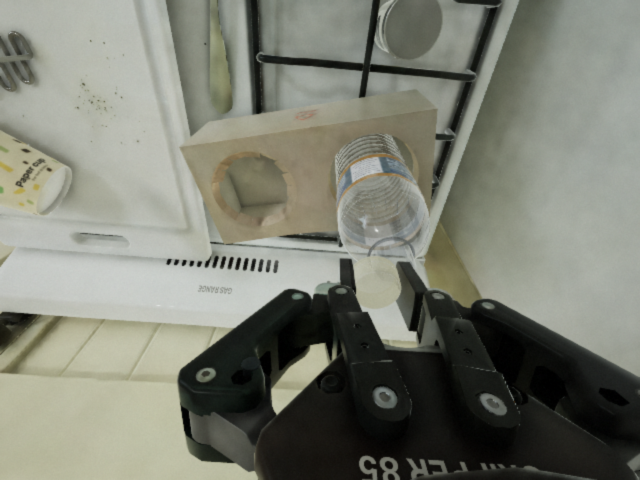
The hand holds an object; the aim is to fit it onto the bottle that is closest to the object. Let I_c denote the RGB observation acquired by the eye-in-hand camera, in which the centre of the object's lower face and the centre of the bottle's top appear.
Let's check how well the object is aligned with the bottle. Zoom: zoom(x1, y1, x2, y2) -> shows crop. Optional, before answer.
zoom(280, 220, 440, 380)
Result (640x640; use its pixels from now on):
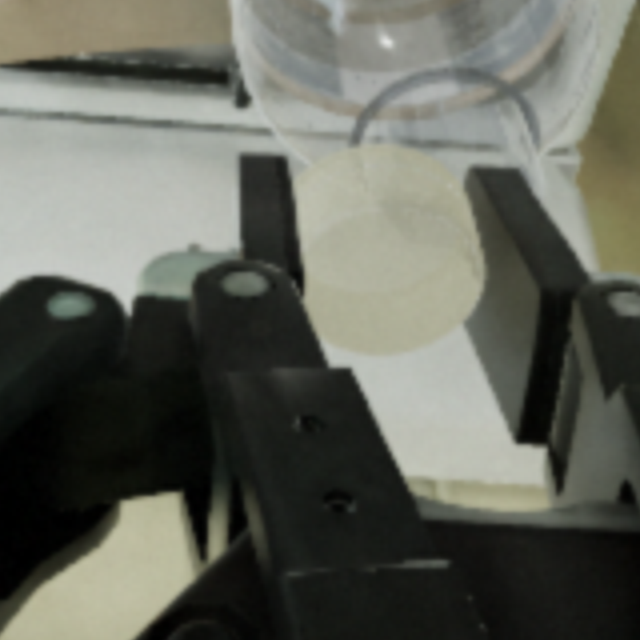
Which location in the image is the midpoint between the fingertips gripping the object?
(367, 221)
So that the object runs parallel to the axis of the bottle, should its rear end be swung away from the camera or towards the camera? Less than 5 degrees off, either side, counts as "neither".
Away
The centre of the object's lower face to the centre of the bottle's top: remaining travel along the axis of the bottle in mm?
4 mm
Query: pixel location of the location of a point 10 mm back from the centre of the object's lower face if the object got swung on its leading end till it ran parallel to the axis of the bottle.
(381, 276)
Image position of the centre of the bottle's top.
(456, 195)
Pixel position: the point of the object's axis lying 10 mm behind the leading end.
(382, 269)
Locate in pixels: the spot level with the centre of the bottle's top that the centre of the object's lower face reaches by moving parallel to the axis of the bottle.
(370, 207)
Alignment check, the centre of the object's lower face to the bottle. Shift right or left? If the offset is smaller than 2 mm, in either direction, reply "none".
Right
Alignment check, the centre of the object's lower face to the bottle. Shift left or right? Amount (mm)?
Right, 12 mm
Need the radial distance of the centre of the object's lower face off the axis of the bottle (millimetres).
12 mm
